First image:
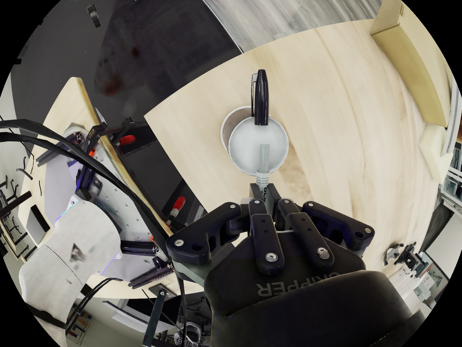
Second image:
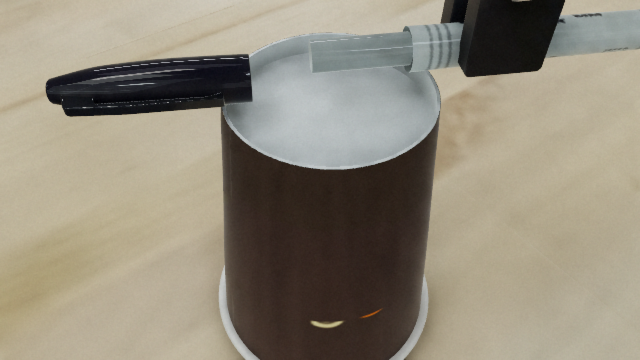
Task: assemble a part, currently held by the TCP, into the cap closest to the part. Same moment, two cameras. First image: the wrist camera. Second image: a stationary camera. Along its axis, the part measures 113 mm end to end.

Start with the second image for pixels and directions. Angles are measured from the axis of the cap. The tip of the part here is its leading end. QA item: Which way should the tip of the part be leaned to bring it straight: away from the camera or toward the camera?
The tip should be leaned 2° toward the camera.
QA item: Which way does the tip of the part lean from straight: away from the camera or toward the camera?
The tip leans 2° away from the camera.
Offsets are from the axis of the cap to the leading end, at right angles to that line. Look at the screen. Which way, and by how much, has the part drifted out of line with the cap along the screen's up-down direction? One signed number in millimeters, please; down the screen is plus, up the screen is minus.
-5 mm
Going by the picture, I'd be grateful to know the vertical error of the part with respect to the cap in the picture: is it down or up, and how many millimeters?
Up, 5 mm
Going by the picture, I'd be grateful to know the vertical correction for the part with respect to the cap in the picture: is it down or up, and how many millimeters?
Down, 5 mm
